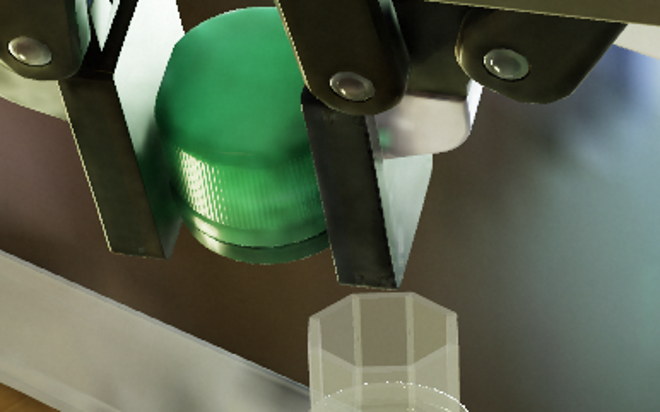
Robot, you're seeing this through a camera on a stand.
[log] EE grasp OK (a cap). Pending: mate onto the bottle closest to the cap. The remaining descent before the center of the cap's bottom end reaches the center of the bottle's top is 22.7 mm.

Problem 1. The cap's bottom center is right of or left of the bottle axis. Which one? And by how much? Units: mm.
Left, 13 mm

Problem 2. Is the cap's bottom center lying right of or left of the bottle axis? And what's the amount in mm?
Left, 13 mm

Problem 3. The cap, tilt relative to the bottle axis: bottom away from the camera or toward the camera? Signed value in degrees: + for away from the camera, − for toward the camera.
22

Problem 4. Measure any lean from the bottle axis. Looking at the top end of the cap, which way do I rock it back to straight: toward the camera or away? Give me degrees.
Away from the camera, 22°

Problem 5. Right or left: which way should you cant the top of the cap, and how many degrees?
Right, 5 degrees

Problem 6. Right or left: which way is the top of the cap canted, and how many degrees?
Left, 5 degrees
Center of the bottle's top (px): [383, 331]
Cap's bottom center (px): [275, 185]
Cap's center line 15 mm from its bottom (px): [260, 109]
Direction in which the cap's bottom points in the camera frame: [0.05, 0.60, 0.80]
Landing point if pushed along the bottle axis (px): [283, 336]
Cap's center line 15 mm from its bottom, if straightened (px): [269, 80]
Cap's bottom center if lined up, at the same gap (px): [378, 181]
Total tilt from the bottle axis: 22 degrees
